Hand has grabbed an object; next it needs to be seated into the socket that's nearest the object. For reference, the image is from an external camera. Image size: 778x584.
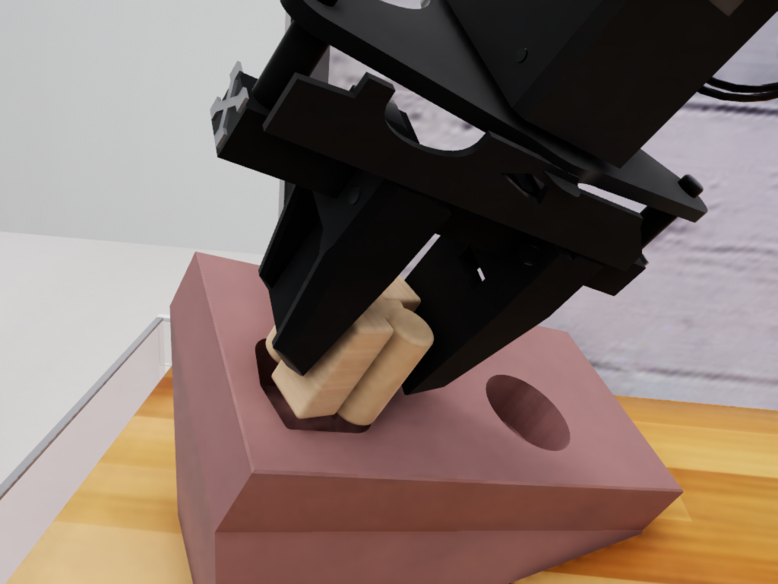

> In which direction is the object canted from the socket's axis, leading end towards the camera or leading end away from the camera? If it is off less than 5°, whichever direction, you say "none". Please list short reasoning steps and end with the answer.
Leading end at [321, 381]
20 mm back along its center line: [365, 318]
If it were straight, that would be at [361, 318]
The difference has a component of 1.9 px away from the camera
At about 2.31 px/mm, that's 1.9 / 2.31 = 0.8 mm
Its rear end leans asin(0.8 / 20) = 2° that way, so its leading end points towards the camera
So: none
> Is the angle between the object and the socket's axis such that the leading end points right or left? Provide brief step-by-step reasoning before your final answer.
Leading end at [321, 381]
20 mm back along its center line: [365, 318]
If it were straight, that would be at [361, 318]
The difference has a component of 2.7 px right
At about 4.56 px/mm, that's 2.7 / 4.56 = 0.6 mm
Its rear end leans asin(0.6 / 20) = 2° that way, so its leading end points left
So: Left
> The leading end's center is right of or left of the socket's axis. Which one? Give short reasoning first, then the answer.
Leading end at [321, 381], socket at [315, 385]
Gap along the axis ≈ 1.9 mm
Pushed straight in, it lands at [318, 386]
Its miss has a component of 2.7 px right
Scale that way ≈ 4.3 px/mm
Offset = 2.7 / 4.3 = 0.6 mm
So: Right
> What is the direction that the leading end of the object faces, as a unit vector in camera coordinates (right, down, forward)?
[-0.52, 0.74, 0.43]
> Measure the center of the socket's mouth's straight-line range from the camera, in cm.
17.5 cm
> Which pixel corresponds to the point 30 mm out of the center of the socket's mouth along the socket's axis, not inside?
[377, 288]
